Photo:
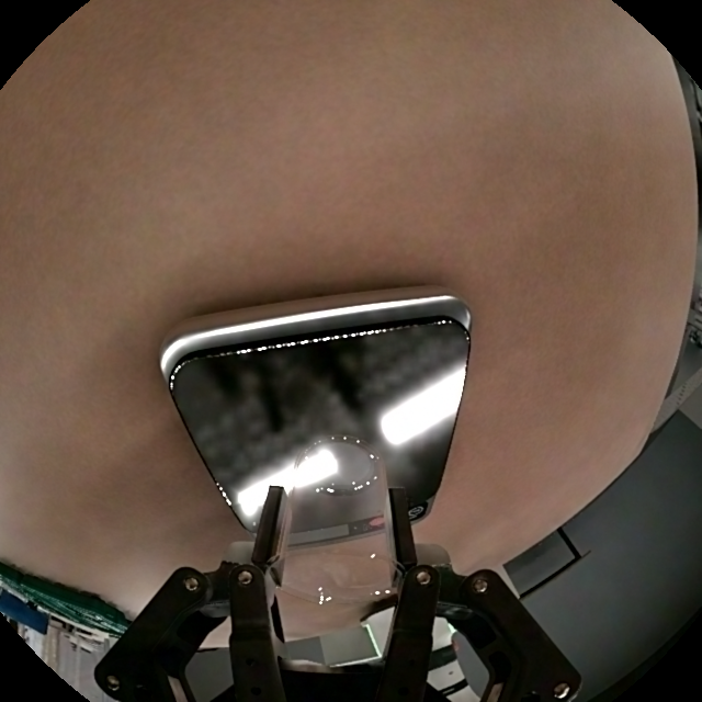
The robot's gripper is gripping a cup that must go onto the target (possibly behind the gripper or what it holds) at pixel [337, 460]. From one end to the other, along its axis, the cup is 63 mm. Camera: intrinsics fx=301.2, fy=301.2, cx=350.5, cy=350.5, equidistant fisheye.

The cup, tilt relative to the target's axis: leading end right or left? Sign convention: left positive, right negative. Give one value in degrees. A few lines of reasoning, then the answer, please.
Leading end at (340, 464)
50 mm back along its center line: (335, 554)
If it were straight, that would be at (365, 555)
The difference has a component of 27.6 px left
At about 2.61 px/mm, that's 27.6 / 2.61 = 10.6 mm
Its tail end leans asin(10.6 / 50) = 12° that way, so its leading end points right
So: -12
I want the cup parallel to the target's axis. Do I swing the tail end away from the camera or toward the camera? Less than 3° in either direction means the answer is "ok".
Away
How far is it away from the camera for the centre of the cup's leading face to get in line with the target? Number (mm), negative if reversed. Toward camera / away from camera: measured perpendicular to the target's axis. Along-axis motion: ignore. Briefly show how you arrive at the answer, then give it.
Leading end at (340, 464), target at (337, 460)
Gap along the axis ≈ 9.1 mm
Pushed straight on, it lands at (336, 451)
Its miss has a component of 8.7 px toward the camera
Scale that way ≈ 1.23 px/mm
Offset = 8.7 / 1.23 = 7.1 mm
So: 7.1
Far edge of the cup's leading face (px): (346, 490)
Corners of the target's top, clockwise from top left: (155, 361), (476, 314), (436, 500), (249, 538)
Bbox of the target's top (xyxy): [155, 314, 476, 538]
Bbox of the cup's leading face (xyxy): [298, 433, 381, 491]
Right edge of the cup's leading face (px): (381, 460)
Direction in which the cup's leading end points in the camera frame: [0.01, -0.40, 0.92]
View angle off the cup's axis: 45°
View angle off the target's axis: 50°
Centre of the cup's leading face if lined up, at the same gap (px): (340, 473)
